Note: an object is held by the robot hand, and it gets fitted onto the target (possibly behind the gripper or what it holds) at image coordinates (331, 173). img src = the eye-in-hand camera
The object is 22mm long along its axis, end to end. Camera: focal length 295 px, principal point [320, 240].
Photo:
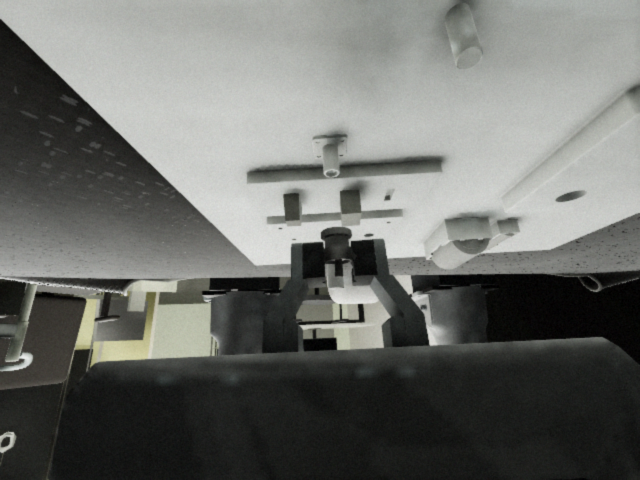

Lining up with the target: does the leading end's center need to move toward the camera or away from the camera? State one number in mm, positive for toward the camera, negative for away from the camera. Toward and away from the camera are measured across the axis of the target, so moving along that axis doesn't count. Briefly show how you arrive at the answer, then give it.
Leading end at [336, 231], target at [331, 173]
Gap along the axis ≈ 32.0 mm
Pushed straight on, it lands at [332, 173]
Its miss has a component of 0.2 px toward the camera
Scale that way ≈ 1.04 px/mm
Offset = 0.2 / 1.04 = 0.2 mm
Final answer: -0.2
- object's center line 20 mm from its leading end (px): [338, 272]
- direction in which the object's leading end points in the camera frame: [-0.05, -0.96, 0.29]
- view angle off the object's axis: 72°
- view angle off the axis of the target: 59°
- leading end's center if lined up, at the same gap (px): [335, 231]
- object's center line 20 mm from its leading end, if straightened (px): [338, 272]
